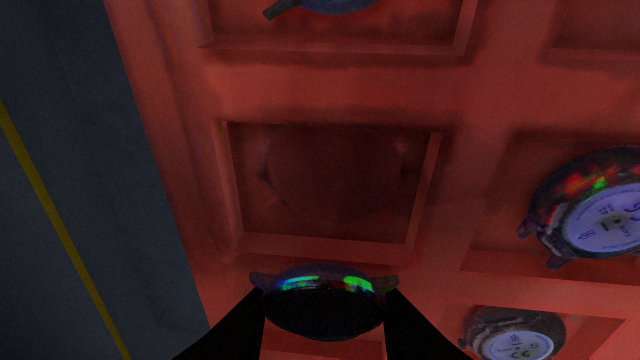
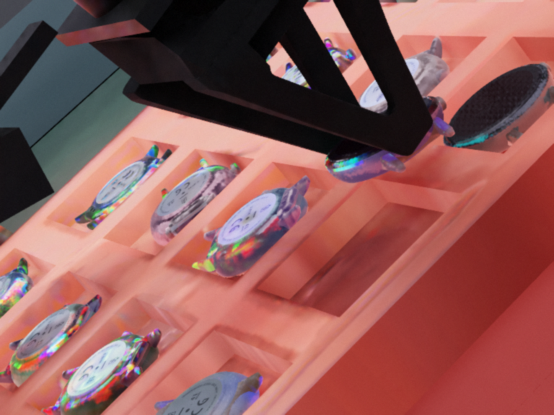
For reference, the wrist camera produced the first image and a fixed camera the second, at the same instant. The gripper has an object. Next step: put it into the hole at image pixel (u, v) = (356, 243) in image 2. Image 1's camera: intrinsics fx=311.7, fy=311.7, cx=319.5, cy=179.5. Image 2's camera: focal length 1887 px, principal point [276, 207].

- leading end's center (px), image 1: [324, 286]
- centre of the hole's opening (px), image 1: [320, 202]
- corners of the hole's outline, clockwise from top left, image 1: [207, 118], [443, 131], [409, 267], [234, 251]
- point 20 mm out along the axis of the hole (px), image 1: [312, 244]
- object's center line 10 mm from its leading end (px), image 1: [323, 314]
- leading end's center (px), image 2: [395, 156]
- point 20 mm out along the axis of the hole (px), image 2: [319, 199]
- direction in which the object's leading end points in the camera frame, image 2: [0.51, 0.83, 0.23]
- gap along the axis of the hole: 10.8 mm
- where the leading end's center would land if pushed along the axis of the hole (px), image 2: [414, 180]
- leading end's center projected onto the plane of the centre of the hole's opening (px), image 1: [327, 263]

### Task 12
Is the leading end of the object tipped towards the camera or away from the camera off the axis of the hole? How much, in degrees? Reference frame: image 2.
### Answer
6 degrees towards

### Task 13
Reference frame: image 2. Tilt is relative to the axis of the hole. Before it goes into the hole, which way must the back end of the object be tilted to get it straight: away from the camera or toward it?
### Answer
The back end must be tilted 6° toward the camera.

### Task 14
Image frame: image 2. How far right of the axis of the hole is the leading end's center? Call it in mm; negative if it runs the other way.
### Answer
28.0

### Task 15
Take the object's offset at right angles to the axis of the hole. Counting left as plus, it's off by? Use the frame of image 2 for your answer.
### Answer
-28.0 mm

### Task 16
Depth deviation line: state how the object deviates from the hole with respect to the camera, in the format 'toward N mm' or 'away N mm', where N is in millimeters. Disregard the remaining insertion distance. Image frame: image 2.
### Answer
away 11.3 mm

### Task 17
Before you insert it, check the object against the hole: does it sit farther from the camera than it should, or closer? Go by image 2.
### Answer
Farther

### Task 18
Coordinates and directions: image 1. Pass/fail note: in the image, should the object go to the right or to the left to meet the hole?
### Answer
To the left

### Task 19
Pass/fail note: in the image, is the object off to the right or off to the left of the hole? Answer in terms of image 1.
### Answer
Off to the right
